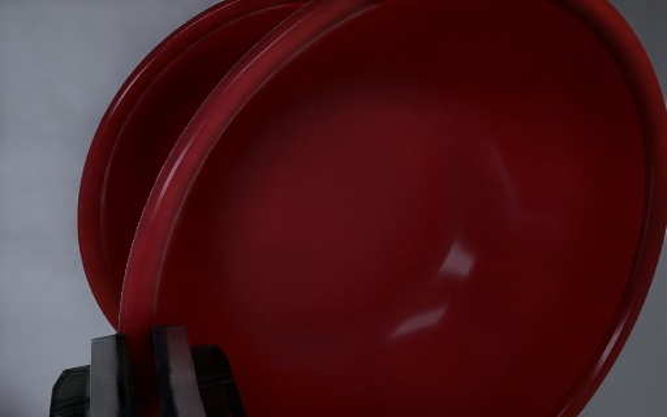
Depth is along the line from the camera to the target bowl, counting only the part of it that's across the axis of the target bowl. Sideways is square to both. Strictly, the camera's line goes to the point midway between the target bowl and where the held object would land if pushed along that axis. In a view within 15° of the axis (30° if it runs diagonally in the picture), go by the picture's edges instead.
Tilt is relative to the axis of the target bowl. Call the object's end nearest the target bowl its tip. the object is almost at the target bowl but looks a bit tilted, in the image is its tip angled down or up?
its tip is angled down.
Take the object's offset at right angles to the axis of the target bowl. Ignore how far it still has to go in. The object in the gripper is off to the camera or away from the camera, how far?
To the camera, 10.8 mm.
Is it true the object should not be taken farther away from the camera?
No
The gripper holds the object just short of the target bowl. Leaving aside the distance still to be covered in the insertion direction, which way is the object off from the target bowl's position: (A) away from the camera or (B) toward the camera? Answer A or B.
B
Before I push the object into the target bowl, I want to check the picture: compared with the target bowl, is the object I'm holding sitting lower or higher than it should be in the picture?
higher
